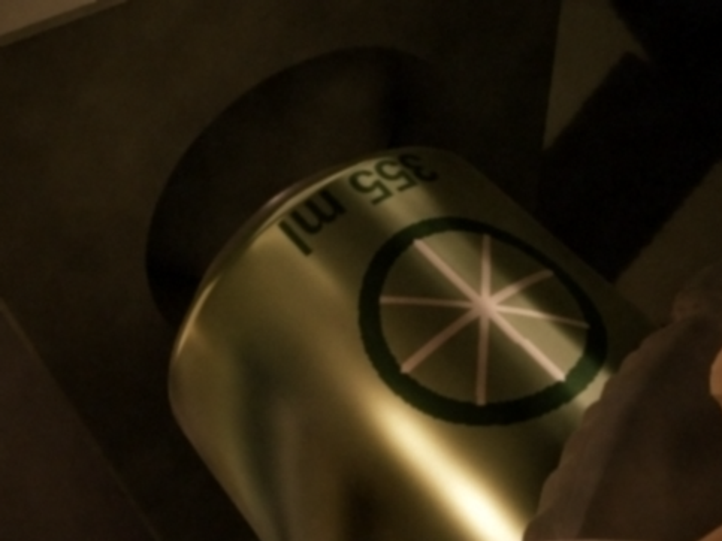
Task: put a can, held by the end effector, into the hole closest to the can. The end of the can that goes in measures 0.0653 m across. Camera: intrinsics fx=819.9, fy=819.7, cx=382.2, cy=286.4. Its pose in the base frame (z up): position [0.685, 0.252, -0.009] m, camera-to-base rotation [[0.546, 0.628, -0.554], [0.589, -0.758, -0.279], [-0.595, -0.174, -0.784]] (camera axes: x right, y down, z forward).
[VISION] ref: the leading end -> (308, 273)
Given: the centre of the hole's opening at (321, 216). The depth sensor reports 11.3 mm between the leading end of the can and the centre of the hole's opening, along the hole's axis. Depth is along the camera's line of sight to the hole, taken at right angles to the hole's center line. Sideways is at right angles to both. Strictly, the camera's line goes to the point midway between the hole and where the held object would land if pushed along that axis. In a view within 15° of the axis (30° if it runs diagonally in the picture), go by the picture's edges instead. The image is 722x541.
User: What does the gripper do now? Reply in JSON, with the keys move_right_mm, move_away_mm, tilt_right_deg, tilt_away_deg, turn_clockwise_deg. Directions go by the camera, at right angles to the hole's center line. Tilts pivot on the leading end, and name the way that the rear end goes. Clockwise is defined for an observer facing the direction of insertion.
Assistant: {"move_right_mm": 8.5, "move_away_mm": 4.0, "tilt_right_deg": -3, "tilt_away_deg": -7, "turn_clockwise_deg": 0}
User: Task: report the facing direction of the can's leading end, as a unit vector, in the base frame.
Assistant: [-0.99, -0.01, 0.13]
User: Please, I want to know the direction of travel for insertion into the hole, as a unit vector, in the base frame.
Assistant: [-1.00, 0.00, 0.00]
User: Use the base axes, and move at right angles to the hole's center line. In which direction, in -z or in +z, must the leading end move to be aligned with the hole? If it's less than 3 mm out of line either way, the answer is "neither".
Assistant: -z
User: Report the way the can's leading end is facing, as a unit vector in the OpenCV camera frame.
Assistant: [-0.62, -0.64, 0.45]
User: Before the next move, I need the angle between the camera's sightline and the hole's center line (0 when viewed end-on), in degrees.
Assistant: 50°
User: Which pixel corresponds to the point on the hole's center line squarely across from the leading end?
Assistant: (353, 253)
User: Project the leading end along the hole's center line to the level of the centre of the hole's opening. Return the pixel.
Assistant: (277, 235)
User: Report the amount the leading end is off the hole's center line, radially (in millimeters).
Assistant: 9 mm
